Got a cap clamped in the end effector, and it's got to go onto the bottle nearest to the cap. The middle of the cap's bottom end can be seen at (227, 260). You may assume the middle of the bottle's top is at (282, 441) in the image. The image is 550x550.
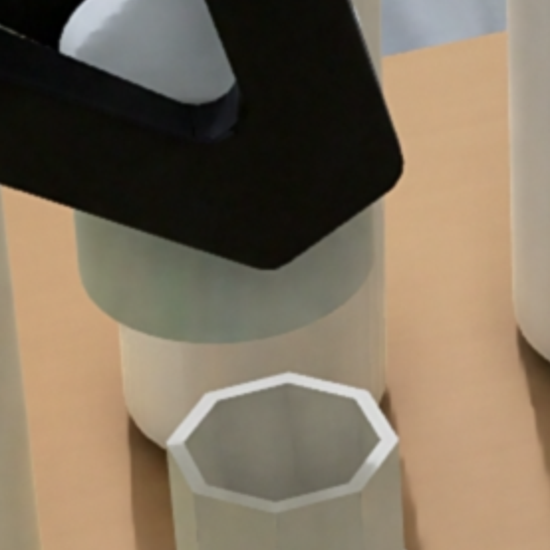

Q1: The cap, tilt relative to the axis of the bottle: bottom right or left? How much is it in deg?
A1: 0.2° left

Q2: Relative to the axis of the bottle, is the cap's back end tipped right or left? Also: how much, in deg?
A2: 0.2° right

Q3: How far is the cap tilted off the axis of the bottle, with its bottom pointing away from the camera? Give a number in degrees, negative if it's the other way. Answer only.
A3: -0.2

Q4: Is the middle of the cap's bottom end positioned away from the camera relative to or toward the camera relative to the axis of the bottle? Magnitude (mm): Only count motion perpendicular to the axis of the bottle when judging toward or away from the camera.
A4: 3.2 mm away

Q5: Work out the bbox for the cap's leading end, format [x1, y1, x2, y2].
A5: [79, 179, 375, 346]

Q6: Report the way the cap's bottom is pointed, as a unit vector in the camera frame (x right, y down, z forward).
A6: [0.09, 0.78, 0.62]

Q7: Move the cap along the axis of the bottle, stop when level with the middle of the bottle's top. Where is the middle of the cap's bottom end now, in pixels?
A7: (240, 422)

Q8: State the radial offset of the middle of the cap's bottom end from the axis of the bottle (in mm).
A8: 4.7
